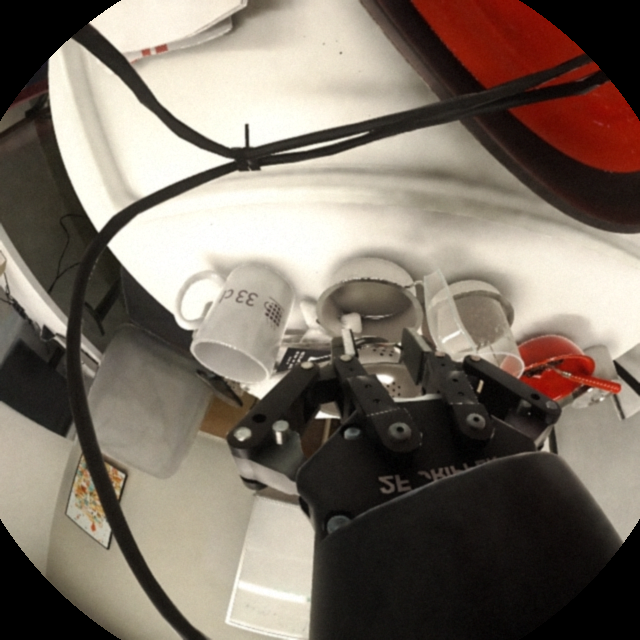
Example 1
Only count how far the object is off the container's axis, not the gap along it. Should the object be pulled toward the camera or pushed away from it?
pulled
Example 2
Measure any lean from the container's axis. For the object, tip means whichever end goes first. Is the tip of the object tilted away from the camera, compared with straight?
Yes
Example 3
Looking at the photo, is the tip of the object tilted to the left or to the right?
To the left.
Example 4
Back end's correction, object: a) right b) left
b
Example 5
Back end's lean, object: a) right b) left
a
